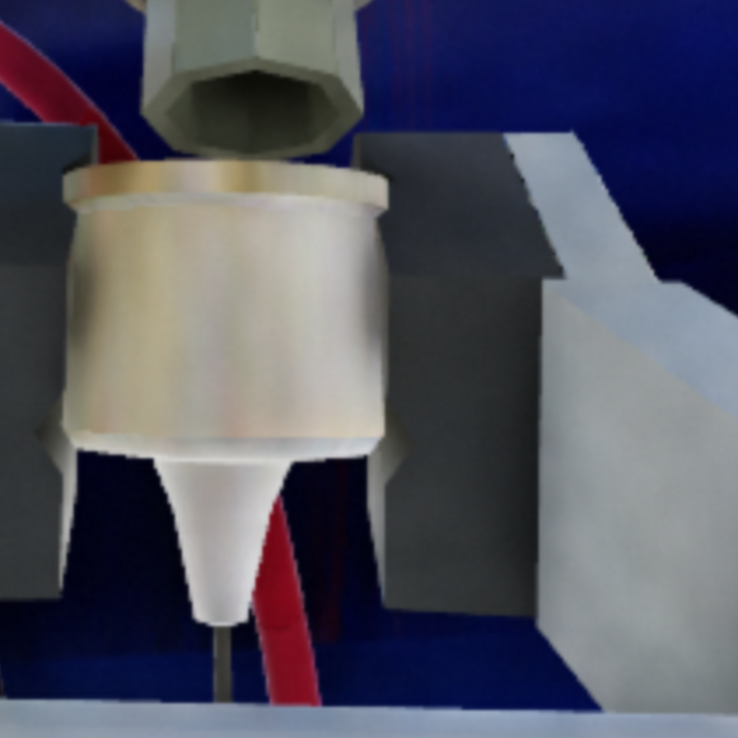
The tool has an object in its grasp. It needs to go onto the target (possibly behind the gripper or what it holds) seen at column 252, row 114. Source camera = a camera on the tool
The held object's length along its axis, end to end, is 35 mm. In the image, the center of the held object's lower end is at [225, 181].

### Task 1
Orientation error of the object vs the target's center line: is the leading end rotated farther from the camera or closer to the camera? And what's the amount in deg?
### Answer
closer, 17 deg

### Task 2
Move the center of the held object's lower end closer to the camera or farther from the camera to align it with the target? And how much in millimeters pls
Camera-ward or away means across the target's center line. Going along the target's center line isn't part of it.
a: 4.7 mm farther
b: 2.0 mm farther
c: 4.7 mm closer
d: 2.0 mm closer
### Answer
d

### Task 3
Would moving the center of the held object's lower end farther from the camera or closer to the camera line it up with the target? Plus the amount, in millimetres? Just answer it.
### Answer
closer, 2.0 mm
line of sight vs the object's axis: 84 deg
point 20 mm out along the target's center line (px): [262, 542]
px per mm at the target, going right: 16.1
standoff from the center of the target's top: 3.0 mm
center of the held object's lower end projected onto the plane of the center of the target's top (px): [224, 129]
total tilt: 17 deg
